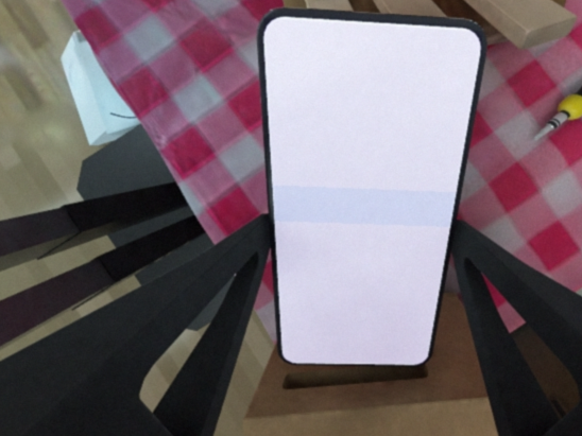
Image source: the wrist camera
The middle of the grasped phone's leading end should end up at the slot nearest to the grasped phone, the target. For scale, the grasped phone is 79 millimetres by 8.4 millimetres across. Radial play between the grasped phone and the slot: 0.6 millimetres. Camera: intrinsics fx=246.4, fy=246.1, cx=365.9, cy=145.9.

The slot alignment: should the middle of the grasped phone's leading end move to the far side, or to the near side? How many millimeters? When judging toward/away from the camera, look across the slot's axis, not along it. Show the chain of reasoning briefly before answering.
Leading end at (355, 359), slot at (355, 375)
Gap along the axis ≈ 15.5 mm
Pushed straight in, it lands at (357, 388)
Its miss has a component of 12.9 px to the near side
Scale that way ≈ 1.77 px/mm
Offset = 12.9 / 1.77 = 7.3 mm
Final answer: Far side, 7.3 mm
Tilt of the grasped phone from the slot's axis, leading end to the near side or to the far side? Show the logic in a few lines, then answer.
If it were straight, the grasped phone would be seen about 49° from end-on
It's seen about 33° from end-on
Its rear end leans 49 - 33 = 16° to the near side, so its leading end points to the far side
Final answer: Far side
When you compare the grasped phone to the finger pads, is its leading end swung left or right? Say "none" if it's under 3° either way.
none
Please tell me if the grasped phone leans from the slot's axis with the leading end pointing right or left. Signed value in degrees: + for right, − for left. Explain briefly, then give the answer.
Leading end at (355, 359)
50 mm back along its center line: (359, 283)
If it were straight, that would be at (348, 265)
The difference has a component of 9.0 px right
At about 2.02 px/mm, that's 9.0 / 2.02 = 4.5 mm
Its rear end leans asin(4.5 / 50) = 5° that way, so its leading end points left
Final answer: -5
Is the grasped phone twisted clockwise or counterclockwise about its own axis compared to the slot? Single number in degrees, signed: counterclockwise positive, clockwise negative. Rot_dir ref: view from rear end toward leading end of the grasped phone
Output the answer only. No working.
0
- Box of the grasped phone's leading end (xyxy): [286, 350, 422, 368]
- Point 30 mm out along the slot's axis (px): (352, 322)
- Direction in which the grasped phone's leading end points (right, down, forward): [-0.05, 0.96, 0.28]
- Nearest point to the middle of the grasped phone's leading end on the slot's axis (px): (354, 348)
